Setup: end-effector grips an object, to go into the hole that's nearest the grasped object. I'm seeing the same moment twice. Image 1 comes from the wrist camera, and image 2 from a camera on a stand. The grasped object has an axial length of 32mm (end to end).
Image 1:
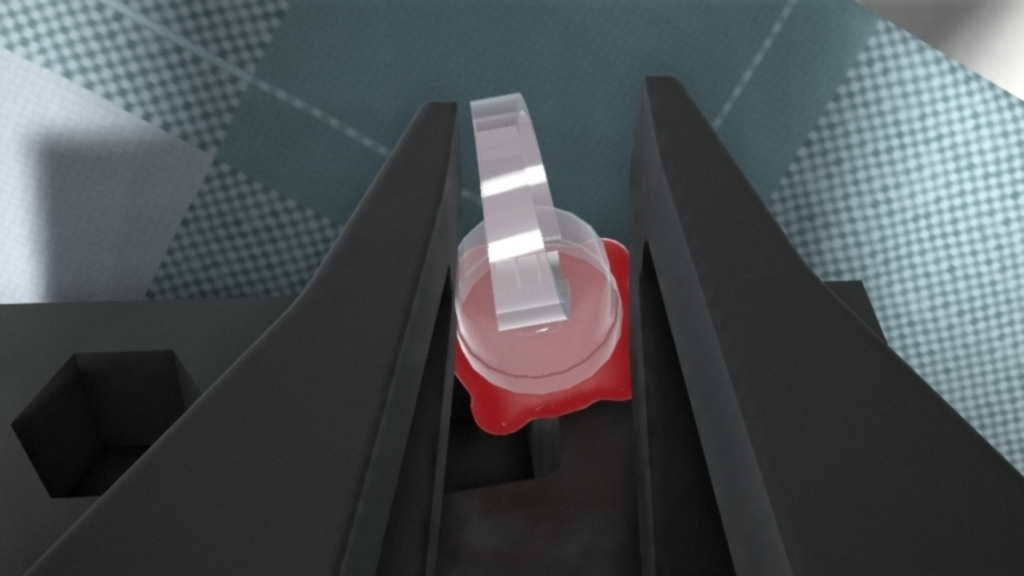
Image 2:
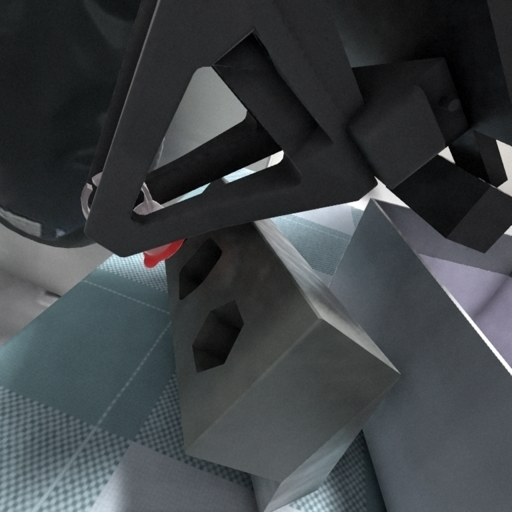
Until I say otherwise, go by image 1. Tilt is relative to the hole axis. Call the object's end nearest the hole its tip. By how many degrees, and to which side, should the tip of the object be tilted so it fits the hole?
12° to the left

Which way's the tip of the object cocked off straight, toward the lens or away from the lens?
Away

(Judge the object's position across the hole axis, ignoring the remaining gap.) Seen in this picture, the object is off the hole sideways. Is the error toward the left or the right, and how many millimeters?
Toward the right, 7.7 mm

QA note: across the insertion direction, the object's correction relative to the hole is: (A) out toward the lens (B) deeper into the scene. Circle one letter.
A

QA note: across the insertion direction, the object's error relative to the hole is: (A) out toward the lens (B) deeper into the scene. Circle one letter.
B

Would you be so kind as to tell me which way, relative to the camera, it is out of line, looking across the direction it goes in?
Away from the camera
